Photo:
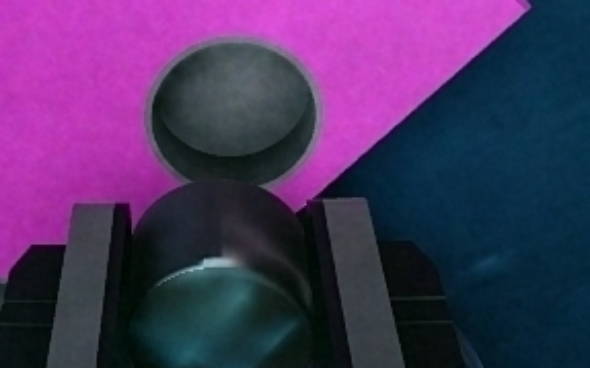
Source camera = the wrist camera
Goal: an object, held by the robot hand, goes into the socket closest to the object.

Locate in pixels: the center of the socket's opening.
(232, 118)

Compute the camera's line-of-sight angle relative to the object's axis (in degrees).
36°

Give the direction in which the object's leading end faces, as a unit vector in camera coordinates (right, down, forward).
[0.09, -0.55, 0.83]

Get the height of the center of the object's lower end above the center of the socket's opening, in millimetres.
24.0 mm

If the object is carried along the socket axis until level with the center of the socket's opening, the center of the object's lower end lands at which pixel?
(215, 164)

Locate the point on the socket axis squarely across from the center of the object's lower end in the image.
(237, 201)

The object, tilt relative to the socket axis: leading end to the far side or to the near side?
Near side

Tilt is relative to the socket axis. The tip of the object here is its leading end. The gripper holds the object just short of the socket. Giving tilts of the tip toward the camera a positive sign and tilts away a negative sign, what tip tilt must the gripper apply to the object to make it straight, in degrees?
-4°

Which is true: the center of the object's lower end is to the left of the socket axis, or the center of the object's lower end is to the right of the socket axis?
Left

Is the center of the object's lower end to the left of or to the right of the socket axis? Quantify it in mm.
Left, 2.7 mm

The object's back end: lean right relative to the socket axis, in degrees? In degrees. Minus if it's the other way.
0

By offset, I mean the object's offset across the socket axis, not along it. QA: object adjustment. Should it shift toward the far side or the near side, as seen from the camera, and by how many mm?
Near side, 7.2 mm

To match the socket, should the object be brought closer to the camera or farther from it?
Closer
